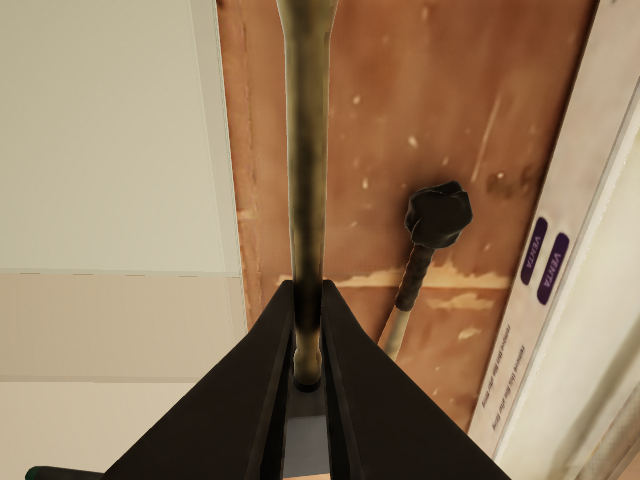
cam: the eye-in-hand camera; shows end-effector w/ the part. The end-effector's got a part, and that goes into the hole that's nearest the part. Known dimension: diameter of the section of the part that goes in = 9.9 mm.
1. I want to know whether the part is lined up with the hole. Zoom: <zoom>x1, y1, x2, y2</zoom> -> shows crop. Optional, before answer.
<zoom>260, 310, 370, 420</zoom>
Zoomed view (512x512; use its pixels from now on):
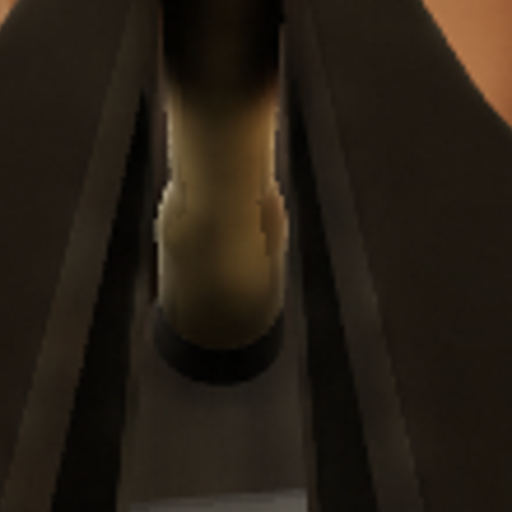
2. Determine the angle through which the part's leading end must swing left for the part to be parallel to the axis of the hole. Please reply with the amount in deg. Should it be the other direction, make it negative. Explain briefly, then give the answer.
Leading end at (222, 298)
20 mm back along its center line: (221, 127)
If it were straight, that would be at (251, 117)
The difference has a component of 27.6 px left
At about 13.54 px/mm, that's 27.6 / 13.54 = 2.0 mm
Its tail end leans asin(2.0 / 20) = 6° that way, so its leading end points right
Final answer: 6
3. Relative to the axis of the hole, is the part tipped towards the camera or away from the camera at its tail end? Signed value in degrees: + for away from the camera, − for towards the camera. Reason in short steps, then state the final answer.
If it were straight, the part would be seen about 39° from end-on
It's seen about 36° from end-on
Its tail end leans 39 - 36 = 3° towards the camera, so its leading end points away from the camera
Final answer: -3
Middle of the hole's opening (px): (217, 325)
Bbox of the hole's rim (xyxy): [149, 268, 285, 385]
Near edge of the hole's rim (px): (208, 384)
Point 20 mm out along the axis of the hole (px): (246, 147)
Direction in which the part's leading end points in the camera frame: [-0.02, 0.84, 0.54]
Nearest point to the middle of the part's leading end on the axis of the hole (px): (221, 302)
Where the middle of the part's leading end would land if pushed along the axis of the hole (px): (218, 321)
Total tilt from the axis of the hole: 7 degrees
